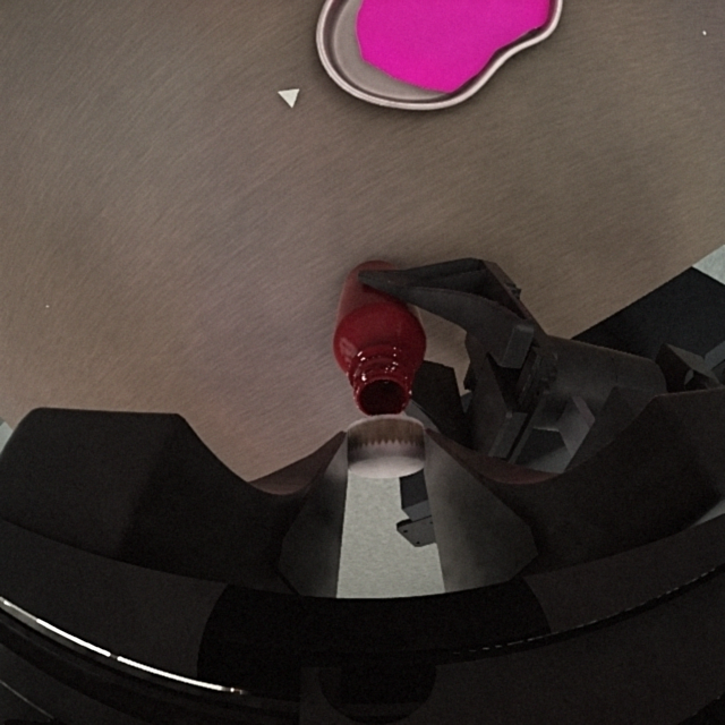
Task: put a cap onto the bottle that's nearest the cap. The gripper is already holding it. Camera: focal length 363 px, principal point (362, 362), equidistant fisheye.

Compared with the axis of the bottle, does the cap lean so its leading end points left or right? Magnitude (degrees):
0°
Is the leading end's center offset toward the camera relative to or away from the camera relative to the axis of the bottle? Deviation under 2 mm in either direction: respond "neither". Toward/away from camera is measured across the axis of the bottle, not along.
Toward
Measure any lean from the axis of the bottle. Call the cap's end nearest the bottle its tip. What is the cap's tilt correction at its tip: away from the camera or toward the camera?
The tip needs 24° away from the camera.
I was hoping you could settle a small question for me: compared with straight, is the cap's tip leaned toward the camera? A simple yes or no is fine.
Yes
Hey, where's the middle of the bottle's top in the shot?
(383, 398)
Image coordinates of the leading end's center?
(384, 431)
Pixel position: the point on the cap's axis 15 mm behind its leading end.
(387, 467)
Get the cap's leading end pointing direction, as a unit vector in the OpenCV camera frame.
[-0.03, -0.83, 0.56]
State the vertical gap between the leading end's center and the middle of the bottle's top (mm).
27 mm
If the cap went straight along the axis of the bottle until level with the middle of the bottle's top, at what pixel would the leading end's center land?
(382, 389)
